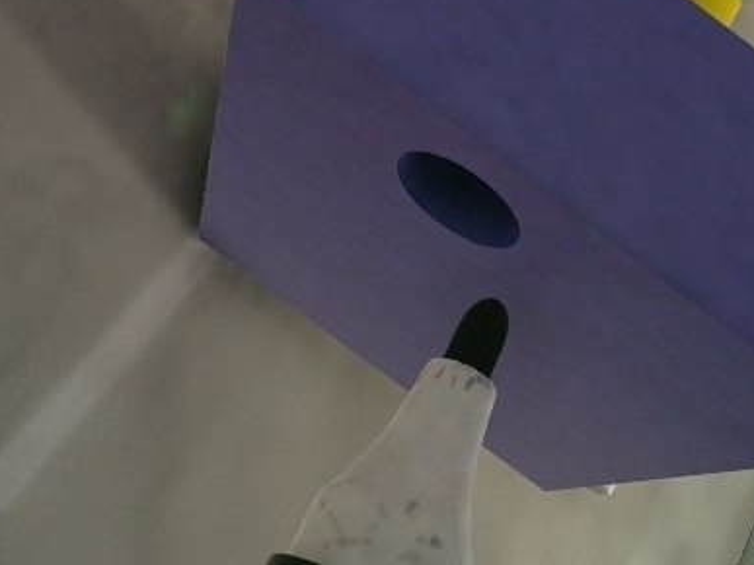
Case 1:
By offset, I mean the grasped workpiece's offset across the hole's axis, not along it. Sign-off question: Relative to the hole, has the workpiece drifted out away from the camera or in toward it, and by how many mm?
Out away from the camera, 2.9 mm
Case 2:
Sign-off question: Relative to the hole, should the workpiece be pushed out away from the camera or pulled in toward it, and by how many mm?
In toward the camera, 2.9 mm
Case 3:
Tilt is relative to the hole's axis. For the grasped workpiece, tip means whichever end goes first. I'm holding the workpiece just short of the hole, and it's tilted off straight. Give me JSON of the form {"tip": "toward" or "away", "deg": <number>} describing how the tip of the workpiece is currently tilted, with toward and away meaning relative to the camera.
{"tip": "away", "deg": 4}
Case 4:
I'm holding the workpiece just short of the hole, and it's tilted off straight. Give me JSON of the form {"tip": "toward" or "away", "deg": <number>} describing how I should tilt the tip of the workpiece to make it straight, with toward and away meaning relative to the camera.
{"tip": "toward", "deg": 4}
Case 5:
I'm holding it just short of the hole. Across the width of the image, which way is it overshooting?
To the right.
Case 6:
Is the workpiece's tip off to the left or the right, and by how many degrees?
The left, 7°
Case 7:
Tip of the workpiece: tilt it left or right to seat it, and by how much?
Right by 7°
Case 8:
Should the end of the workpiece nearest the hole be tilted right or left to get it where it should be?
right
